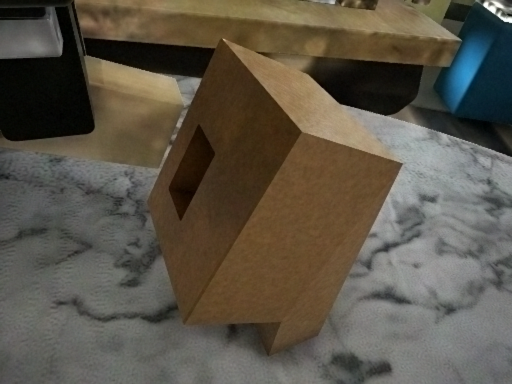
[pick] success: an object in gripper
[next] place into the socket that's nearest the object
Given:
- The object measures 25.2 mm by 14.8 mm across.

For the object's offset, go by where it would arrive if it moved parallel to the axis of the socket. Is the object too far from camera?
No

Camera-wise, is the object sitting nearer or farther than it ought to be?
nearer

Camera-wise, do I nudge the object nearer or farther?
farther

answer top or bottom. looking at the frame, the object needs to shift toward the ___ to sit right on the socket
bottom

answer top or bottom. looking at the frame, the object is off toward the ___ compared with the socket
top

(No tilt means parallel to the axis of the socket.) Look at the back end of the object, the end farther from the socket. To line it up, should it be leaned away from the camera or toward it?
Toward it

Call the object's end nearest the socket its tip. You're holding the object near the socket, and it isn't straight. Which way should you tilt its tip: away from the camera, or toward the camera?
away

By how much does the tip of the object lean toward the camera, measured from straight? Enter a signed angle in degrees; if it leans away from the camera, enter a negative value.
3.5°

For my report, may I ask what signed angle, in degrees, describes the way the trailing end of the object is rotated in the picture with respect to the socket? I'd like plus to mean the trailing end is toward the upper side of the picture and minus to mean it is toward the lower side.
-3.2°
